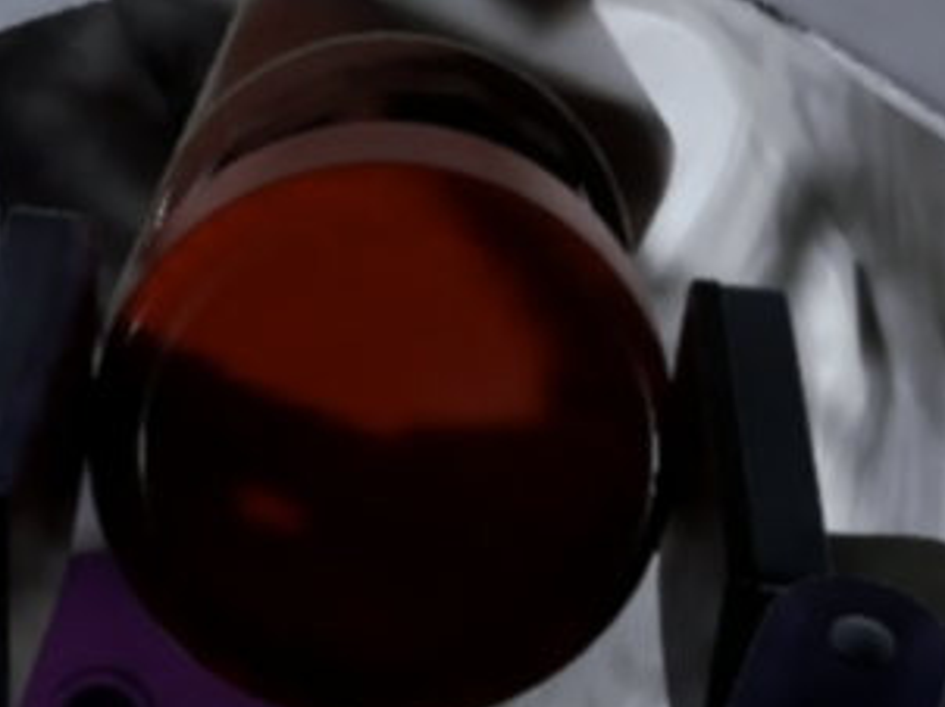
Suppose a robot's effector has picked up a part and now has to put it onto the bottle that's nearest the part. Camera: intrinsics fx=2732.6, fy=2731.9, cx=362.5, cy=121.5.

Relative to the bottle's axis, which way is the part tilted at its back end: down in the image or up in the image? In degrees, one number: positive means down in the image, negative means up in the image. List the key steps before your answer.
Leading end at [383, 397]
10 mm back along its center line: [383, 438]
If it were straight, that would be at [383, 433]
The difference has a component of 5.0 px down in the image
At about 13.03 px/mm, that's 5.0 / 13.03 = 0.4 mm
Its back end leans asin(0.4 / 10) = 2° that way, so its leading end points up in the image
=> +2
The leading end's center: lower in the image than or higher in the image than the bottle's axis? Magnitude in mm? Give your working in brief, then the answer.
Leading end at [383, 397], bottle at [388, 311]
Gap along the axis ≈ 12.9 mm
Pushed straight on, it lands at [383, 355]
Its miss has a component of 44.3 px down in the image
Scale that way ≈ 11.81 px/mm
Offset = 44.3 / 11.81 = 3.8 mm
=> 3.8 mm lower
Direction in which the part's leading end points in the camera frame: [0.01, -0.21, 0.98]
